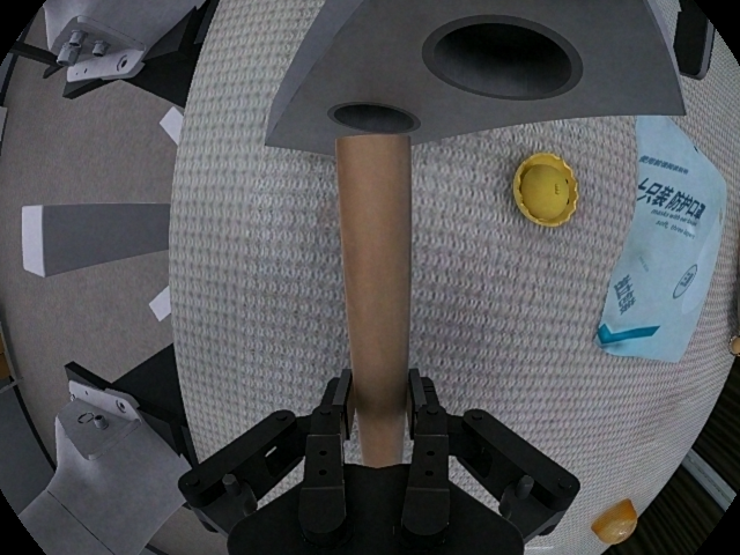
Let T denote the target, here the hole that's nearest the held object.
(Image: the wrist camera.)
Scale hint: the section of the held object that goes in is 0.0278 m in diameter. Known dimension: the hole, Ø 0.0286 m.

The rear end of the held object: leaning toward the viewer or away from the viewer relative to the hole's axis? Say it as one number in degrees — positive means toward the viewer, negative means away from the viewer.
-12

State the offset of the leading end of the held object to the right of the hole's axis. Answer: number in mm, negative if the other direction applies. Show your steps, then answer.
Leading end at [373, 137], hole at [373, 119]
Gap along the axis ≈ 5.4 mm
Pushed straight in, it lands at [374, 123]
Its miss has a component of 1.5 px to the right
Scale that way ≈ 2.77 px/mm
Offset = 1.5 / 2.77 = 0.5 mm
=> +0.5

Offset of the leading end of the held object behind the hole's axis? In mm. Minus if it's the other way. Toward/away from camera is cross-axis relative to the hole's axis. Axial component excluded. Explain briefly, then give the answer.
Leading end at [373, 137], hole at [373, 119]
Gap along the axis ≈ 5.4 mm
Pushed straight in, it lands at [374, 123]
Its miss has a component of 4.0 px away from the viewer
Scale that way ≈ 0.85 px/mm
Offset = 4.0 / 0.85 = 4.7 mm
=> +4.7

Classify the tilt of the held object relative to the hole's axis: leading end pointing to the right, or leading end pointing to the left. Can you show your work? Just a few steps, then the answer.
Leading end at [373, 137]
50 mm back along its center line: [377, 263]
If it were straight, that would be at [356, 270]
The difference has a component of 21.1 px to the right
At about 2.57 px/mm, that's 21.1 / 2.57 = 8.2 mm
Its rear end leans asin(8.2 / 50) = 9° that way, so its leading end points to the left
=> left
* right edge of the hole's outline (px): [413, 125]
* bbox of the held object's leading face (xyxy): [335, 134, 411, 139]
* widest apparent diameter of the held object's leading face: 76 px
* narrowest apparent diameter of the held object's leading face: 5 px
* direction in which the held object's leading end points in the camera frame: [-0.04, -0.92, -0.40]
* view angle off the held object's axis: 86°
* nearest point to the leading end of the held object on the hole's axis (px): [372, 133]
